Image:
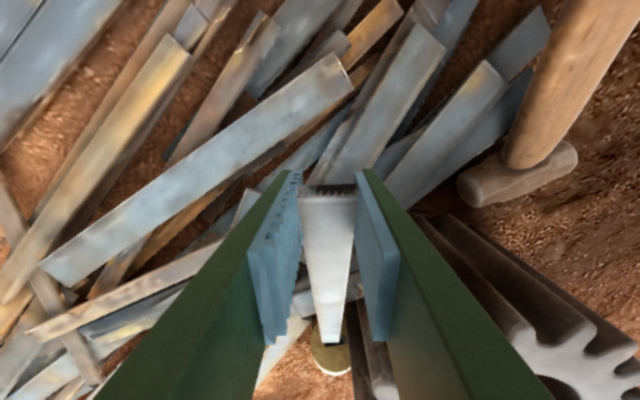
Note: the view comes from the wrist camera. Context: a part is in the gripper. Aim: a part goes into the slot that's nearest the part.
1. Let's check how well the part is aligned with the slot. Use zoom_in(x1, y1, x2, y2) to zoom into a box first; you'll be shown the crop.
zoom_in(270, 290, 370, 390)
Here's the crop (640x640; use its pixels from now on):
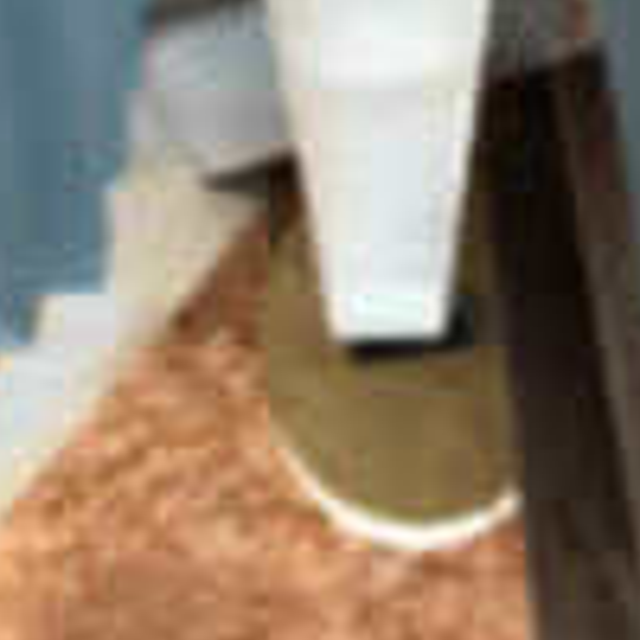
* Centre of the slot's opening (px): [415, 327]
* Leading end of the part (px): [386, 319]
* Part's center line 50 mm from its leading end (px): [384, 255]
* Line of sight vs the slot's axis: 10 degrees
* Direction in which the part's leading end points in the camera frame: [0.04, 0.67, 0.74]

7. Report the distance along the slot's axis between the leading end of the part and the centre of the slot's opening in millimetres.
Unclear from nearly end-on: about 0 to 19 mm. A side view would help.
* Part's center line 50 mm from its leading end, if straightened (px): [391, 247]
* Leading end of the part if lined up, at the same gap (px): [417, 316]
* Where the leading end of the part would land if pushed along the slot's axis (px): [386, 330]

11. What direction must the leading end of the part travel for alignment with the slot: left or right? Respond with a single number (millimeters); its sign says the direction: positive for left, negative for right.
-5

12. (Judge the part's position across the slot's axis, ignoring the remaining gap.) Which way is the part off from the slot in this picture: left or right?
left

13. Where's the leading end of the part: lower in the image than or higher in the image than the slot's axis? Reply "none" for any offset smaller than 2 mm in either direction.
none

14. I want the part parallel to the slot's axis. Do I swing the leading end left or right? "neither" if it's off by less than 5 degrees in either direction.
neither

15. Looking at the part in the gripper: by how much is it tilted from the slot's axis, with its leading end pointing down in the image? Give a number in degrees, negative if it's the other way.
-1
